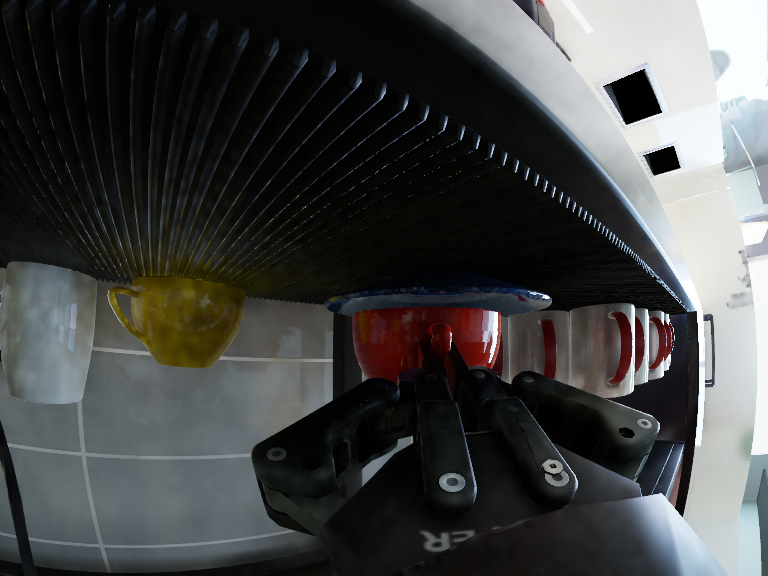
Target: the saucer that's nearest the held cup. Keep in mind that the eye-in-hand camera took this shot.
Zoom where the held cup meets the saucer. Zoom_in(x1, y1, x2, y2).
zoom_in(180, 130, 570, 520)
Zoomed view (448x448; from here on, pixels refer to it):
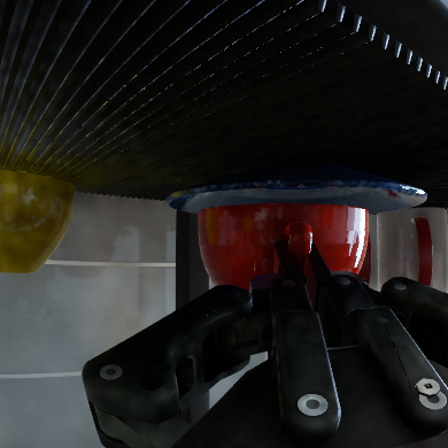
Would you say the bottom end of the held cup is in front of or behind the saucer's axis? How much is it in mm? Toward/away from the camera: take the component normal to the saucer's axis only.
Hard to tell from this view: probably between 4.0 mm in front and 20.0 mm behind. I'd look again from closer, or from another side.
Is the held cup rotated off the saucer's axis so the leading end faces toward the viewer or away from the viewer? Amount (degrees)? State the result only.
0.0°
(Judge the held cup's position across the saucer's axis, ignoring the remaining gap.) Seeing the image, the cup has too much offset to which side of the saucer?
The left
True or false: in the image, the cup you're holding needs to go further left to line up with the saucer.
False
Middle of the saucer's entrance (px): [293, 205]
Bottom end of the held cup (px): [283, 212]
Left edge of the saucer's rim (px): [175, 207]
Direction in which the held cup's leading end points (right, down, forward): [0.01, -0.99, 0.17]
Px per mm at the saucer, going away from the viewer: 0.2
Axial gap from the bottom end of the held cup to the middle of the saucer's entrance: 3.4 mm
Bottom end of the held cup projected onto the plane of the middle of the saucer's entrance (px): [283, 205]
